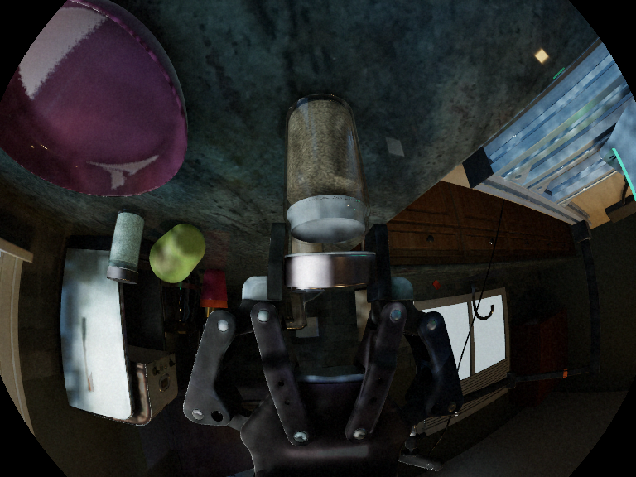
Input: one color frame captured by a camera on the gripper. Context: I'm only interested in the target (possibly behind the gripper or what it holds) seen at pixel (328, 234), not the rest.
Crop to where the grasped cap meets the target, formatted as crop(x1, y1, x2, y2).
crop(260, 170, 410, 320)
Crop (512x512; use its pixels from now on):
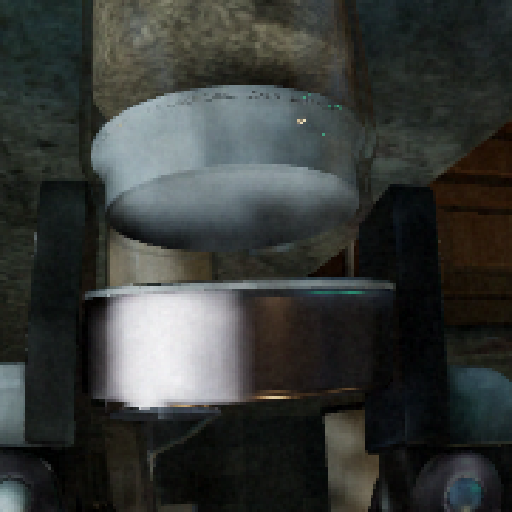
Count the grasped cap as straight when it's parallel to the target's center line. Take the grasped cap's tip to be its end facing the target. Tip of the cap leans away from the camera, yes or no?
No
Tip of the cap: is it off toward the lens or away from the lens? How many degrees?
Toward the lens, 11°
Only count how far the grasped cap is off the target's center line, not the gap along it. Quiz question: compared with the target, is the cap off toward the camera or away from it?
Away from it
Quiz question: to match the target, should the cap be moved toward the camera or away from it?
Toward it
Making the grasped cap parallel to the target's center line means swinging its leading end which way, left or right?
Left
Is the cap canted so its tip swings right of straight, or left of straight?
Right
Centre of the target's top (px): [234, 221]
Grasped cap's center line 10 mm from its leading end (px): [240, 358]
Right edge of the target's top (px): [373, 212]
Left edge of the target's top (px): [94, 229]
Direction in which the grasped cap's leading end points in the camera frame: [-0.03, -0.99, 0.12]
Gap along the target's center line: 9.3 mm
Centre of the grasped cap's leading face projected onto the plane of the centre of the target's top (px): [235, 227]
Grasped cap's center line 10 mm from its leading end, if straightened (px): [242, 357]
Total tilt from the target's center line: 11°
